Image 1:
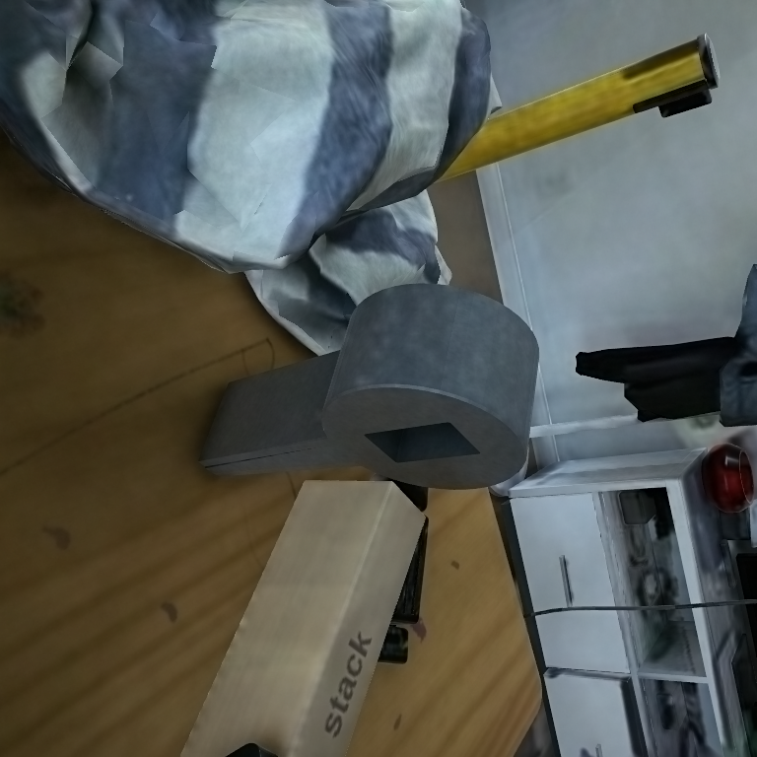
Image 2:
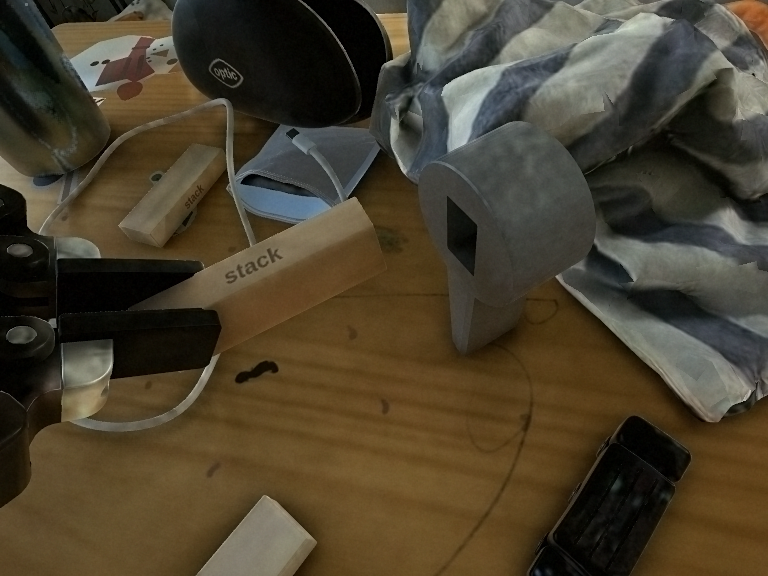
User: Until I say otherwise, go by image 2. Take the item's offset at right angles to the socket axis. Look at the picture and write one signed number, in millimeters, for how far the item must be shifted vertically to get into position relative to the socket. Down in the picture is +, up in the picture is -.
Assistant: +14.3 mm

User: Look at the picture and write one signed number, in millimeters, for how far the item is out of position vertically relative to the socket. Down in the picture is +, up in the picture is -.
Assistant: -14.3 mm

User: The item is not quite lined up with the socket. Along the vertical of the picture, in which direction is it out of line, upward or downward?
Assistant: Upward

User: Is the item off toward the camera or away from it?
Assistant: away

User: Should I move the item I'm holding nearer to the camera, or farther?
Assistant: I should move it nearer.

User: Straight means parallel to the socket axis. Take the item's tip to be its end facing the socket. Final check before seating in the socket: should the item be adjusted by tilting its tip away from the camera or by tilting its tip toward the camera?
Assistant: It should be adjusted by tilting its tip 7° away from the camera.

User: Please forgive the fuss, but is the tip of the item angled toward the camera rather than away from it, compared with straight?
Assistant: Yes

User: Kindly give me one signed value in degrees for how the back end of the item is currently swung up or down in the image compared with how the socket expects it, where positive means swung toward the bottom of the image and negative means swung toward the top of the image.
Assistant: -2°
